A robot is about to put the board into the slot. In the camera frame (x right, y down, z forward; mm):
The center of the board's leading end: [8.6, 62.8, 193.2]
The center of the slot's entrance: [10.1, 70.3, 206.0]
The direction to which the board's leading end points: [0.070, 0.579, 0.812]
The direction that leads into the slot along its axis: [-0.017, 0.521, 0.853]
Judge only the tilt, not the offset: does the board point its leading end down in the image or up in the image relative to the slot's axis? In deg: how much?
4 degrees down

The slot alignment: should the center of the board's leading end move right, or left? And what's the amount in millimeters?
1.8 mm right

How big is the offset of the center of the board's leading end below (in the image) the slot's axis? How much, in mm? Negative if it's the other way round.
0.2

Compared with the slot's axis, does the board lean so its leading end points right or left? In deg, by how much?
5 degrees right
